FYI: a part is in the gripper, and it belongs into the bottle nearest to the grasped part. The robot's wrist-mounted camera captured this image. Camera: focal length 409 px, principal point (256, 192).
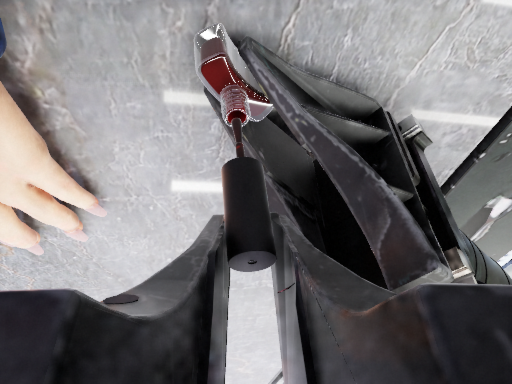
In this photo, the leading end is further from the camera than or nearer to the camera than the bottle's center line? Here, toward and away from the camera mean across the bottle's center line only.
nearer

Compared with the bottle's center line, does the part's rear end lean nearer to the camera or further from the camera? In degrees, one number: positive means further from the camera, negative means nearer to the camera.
3

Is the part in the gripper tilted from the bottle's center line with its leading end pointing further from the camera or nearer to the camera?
nearer

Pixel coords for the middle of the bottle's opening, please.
(236, 117)

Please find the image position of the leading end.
(236, 120)

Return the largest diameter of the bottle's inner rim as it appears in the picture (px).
18

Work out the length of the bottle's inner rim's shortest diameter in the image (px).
14

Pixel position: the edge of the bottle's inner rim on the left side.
(227, 118)

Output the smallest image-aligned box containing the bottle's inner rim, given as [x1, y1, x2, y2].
[227, 110, 245, 124]

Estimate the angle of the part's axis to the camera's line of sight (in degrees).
45

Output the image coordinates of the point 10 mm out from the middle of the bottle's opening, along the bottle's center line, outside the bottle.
(238, 134)

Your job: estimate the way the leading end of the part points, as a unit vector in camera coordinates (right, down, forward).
[-0.11, -0.81, 0.57]

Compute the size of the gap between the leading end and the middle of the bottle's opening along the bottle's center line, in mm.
6.7

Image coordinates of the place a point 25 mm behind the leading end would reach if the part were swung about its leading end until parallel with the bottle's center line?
(241, 167)

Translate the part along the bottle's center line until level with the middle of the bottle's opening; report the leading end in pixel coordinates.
(235, 108)
